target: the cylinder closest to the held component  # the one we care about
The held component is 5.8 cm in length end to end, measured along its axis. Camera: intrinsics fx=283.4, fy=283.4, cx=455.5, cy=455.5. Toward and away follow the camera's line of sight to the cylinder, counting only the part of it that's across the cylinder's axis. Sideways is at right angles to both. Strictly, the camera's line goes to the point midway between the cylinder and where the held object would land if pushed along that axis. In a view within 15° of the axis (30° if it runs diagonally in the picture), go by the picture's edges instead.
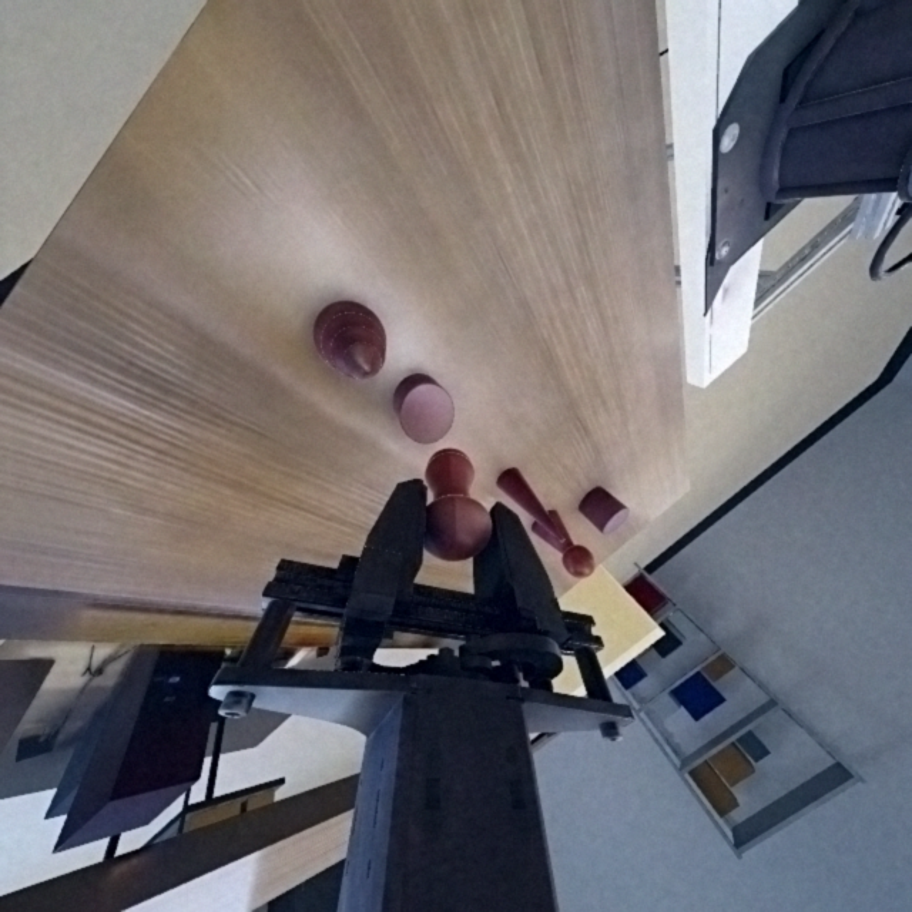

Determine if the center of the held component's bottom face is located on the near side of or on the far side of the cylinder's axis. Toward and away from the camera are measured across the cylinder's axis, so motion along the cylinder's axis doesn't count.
far side
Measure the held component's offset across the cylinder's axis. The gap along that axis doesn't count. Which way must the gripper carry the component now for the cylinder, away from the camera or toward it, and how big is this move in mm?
Toward the camera, 9.7 mm.
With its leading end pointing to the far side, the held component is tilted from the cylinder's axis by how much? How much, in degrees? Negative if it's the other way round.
16
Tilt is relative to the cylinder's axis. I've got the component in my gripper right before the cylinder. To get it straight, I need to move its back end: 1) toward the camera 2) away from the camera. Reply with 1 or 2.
2
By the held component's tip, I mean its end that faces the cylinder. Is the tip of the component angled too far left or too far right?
Too far right
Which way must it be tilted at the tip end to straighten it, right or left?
left
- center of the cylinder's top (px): (428, 416)
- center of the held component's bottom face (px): (449, 466)
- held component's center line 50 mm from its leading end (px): (455, 535)
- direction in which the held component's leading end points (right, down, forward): [-0.07, -0.48, 0.88]
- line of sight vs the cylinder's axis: 33°
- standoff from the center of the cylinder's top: 36.2 mm
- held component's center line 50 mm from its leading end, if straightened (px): (497, 539)
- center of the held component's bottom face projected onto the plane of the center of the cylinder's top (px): (426, 433)
